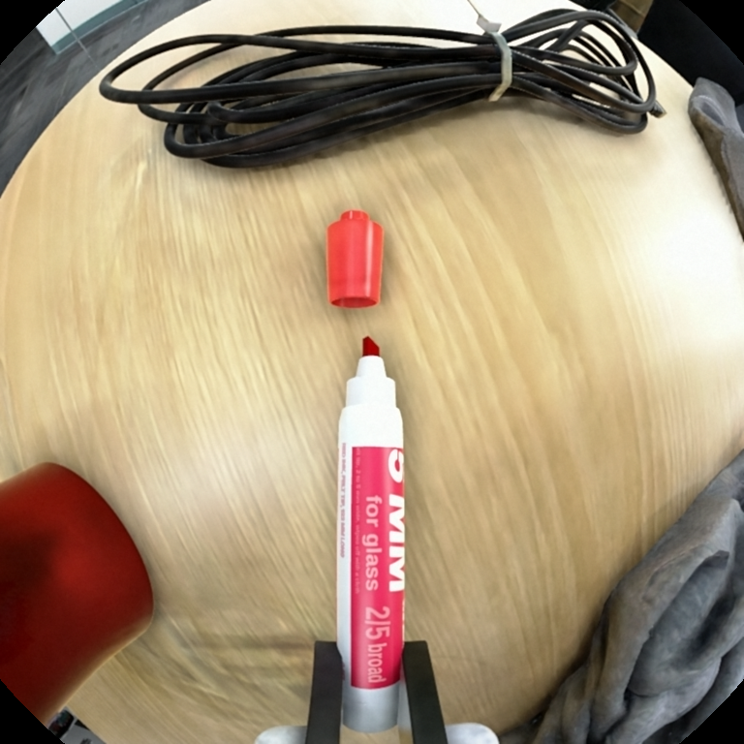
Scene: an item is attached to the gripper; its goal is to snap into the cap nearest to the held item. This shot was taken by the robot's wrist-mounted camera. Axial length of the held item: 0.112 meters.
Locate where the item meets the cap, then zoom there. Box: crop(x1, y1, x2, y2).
crop(290, 260, 470, 440)
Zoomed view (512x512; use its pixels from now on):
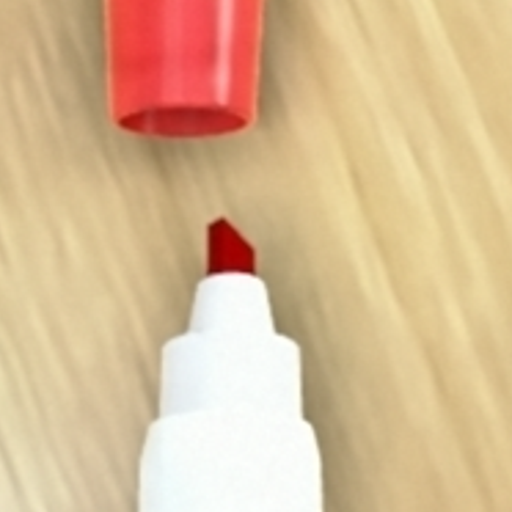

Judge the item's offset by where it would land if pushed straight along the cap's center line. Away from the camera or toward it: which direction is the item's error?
Toward the camera.

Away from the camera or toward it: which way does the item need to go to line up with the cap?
away

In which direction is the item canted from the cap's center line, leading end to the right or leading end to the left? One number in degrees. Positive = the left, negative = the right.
-1

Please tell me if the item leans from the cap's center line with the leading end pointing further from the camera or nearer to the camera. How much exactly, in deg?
16 deg further

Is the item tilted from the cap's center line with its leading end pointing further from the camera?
Yes
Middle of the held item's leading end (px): (224, 223)
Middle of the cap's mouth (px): (182, 122)
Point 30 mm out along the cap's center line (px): (180, 414)
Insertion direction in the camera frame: [0.00, -1.00, 0.04]
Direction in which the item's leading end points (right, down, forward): [0.00, -0.95, 0.32]
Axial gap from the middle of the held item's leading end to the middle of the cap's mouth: 11 mm
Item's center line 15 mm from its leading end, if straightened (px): (224, 375)
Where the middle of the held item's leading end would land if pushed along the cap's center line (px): (225, 115)
